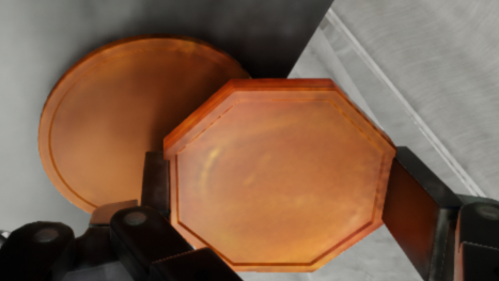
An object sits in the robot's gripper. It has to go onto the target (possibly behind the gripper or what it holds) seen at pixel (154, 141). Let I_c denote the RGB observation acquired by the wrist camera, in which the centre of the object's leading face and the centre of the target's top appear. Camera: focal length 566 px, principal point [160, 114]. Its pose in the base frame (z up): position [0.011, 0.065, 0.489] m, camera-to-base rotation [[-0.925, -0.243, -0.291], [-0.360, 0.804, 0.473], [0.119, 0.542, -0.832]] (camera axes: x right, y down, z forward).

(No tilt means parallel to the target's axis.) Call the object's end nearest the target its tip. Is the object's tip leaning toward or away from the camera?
It's leaning away from the camera.
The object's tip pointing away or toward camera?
away
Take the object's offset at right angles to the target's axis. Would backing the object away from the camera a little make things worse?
Yes
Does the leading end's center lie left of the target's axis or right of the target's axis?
right
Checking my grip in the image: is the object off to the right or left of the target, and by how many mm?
Right, 30.1 mm
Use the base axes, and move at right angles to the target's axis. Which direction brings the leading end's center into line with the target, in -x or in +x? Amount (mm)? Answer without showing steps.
34.8 mm +x
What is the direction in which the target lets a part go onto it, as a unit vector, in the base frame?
[0.00, 0.00, -1.00]
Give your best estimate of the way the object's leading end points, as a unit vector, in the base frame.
[-0.15, 0.03, -0.99]
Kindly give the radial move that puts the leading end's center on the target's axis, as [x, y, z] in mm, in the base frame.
[34.8, 4.7, 0.0]
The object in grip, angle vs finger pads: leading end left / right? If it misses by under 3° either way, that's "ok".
ok
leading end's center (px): [273, 175]
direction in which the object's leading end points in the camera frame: [0.01, -0.47, 0.88]
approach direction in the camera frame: [-0.12, -0.54, 0.83]
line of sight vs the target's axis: 36.3°
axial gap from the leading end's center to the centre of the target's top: 9.7 mm
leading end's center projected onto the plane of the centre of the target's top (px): [264, 155]
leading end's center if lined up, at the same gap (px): [157, 161]
